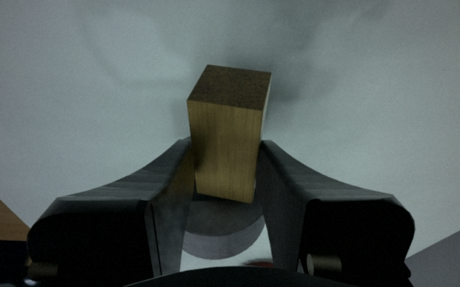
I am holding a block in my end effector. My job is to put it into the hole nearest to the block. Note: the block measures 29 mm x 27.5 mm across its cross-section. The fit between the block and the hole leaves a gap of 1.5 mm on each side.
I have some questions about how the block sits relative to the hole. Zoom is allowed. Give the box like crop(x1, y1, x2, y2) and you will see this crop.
crop(90, 40, 310, 260)
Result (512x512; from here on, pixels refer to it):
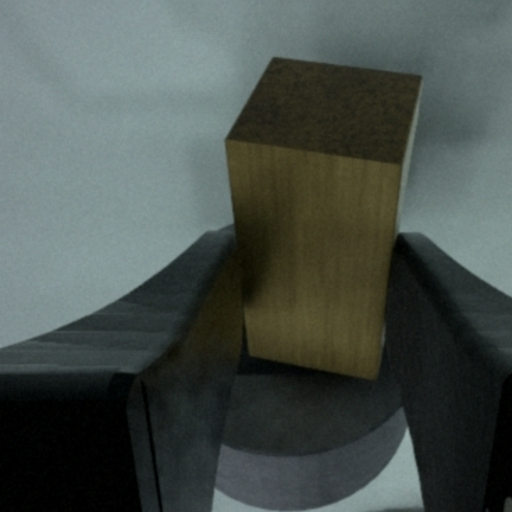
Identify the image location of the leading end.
[325, 319]
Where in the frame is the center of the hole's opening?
[289, 316]
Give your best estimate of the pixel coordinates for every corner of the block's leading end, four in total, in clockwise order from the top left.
[281, 267], [395, 287], [376, 380], [248, 355]
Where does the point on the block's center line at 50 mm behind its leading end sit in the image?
[329, 144]
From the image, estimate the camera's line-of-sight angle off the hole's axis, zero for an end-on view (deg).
33 degrees
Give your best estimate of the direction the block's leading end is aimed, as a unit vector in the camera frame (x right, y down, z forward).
[-0.01, 0.72, 0.70]
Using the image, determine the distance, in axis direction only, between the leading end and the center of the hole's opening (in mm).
2.7 mm
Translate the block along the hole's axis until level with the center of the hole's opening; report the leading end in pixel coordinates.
[325, 325]
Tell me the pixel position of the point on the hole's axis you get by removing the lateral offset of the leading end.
[288, 310]
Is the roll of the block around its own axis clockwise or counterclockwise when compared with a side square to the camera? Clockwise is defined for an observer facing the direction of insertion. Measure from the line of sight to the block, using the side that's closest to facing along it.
Clockwise
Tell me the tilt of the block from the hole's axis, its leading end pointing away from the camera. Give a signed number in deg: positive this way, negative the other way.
-6
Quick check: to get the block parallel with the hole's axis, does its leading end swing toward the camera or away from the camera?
Away
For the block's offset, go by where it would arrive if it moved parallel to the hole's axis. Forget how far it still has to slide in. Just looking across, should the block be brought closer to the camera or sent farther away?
farther away
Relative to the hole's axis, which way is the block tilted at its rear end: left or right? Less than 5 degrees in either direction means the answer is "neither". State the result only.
neither
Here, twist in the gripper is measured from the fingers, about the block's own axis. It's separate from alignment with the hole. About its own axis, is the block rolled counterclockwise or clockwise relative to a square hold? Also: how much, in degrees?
Clockwise, 14 degrees
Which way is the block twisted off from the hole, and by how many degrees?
Clockwise, 14°
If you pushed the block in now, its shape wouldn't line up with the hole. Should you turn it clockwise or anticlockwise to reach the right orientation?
Turn it anticlockwise.
